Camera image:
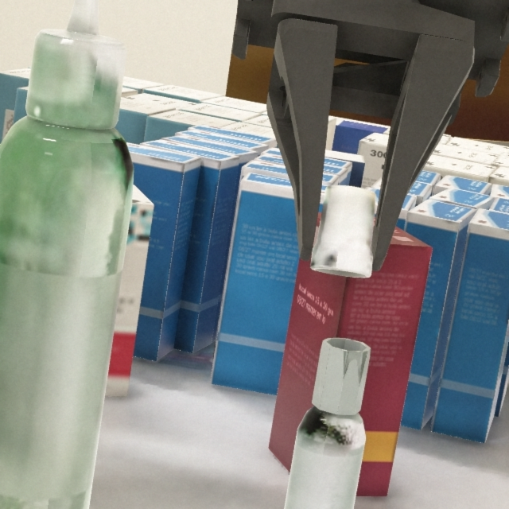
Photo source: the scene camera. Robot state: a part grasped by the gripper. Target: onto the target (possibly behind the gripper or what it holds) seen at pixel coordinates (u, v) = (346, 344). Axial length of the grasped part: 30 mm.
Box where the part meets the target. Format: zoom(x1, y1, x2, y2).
zoom(210, 120, 490, 400)
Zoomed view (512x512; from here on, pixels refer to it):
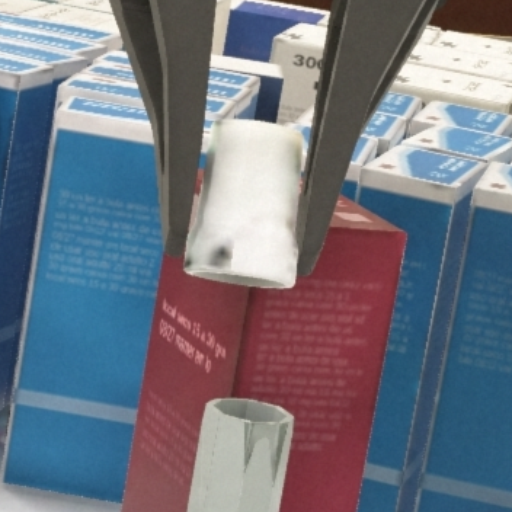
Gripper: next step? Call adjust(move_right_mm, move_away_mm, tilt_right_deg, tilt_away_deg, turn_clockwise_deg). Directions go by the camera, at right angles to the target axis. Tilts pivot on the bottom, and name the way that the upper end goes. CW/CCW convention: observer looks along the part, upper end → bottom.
adjust(6.5, 0.3, 2, -18, 0)
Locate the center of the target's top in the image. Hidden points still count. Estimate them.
(250, 410)
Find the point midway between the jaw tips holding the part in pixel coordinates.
(240, 257)
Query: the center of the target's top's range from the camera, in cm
53.1 cm
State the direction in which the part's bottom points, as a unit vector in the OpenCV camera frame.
[-0.14, 0.99, -0.10]
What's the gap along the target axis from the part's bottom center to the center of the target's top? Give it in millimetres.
25 mm
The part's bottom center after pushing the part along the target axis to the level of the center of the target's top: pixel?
(217, 405)
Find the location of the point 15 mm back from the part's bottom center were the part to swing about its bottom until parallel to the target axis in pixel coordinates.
(251, 203)
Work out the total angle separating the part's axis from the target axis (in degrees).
18°
